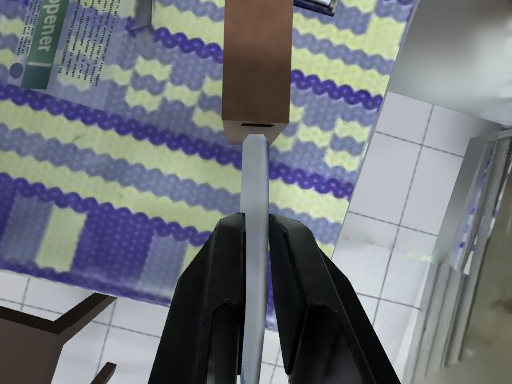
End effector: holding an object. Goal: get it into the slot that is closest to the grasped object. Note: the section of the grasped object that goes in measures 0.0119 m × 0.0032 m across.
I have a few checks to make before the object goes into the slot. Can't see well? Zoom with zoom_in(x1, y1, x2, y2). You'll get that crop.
zoom_in(190, 80, 320, 210)
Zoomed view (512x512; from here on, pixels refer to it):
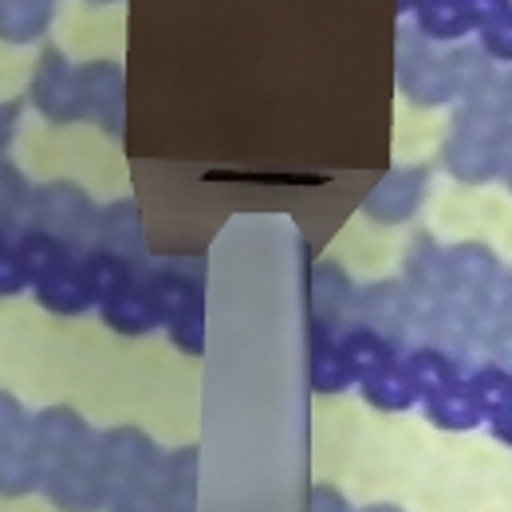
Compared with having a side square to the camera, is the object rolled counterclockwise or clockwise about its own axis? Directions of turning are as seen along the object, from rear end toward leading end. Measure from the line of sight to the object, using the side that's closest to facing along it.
Counterclockwise
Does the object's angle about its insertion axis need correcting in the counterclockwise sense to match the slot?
No.
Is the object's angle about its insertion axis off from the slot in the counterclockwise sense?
Yes.
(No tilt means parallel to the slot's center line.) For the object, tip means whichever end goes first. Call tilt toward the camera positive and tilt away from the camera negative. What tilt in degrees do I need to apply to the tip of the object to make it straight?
+7°
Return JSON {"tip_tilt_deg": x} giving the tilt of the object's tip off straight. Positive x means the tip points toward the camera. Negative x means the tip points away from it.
{"tip_tilt_deg": -7}
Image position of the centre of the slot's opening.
[266, 178]
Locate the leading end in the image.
[260, 216]
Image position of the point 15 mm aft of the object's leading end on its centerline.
[256, 358]
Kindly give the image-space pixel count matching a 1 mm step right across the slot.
9.9
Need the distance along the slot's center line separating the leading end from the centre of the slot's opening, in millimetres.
3.1
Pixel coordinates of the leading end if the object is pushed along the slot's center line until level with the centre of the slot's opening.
[261, 185]
